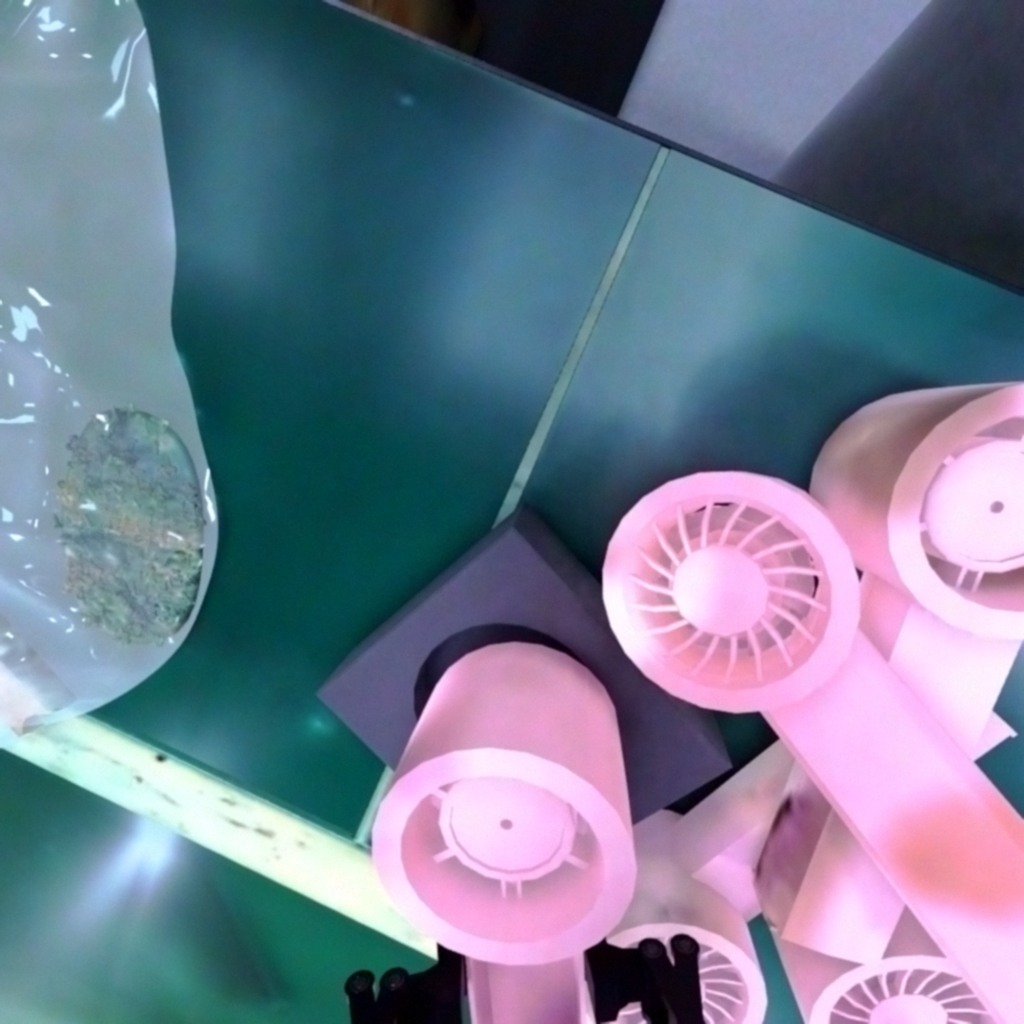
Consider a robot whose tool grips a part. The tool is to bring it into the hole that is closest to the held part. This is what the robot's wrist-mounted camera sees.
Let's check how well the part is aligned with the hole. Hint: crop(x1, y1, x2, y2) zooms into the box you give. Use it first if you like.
crop(350, 540, 710, 900)
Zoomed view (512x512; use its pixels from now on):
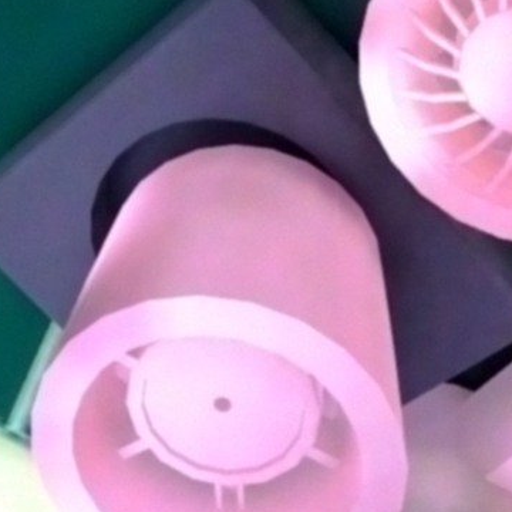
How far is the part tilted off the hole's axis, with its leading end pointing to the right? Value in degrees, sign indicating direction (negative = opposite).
-1
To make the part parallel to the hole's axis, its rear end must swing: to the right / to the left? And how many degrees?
1 degree left
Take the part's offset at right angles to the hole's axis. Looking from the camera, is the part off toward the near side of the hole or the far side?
Near side
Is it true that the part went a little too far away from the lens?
No
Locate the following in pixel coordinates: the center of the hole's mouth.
(222, 243)
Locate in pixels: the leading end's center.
(243, 268)
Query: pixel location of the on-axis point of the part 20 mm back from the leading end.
(233, 334)
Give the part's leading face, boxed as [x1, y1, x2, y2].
[111, 144, 382, 382]
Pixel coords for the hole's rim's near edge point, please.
(248, 122)
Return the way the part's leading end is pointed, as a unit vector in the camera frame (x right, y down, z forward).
[0.12, -0.25, 0.96]
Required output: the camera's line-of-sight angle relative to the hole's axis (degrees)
36
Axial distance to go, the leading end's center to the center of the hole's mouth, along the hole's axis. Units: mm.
8 mm
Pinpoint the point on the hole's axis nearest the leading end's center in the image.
(216, 266)
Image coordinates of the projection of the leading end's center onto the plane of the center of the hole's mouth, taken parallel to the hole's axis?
(248, 245)
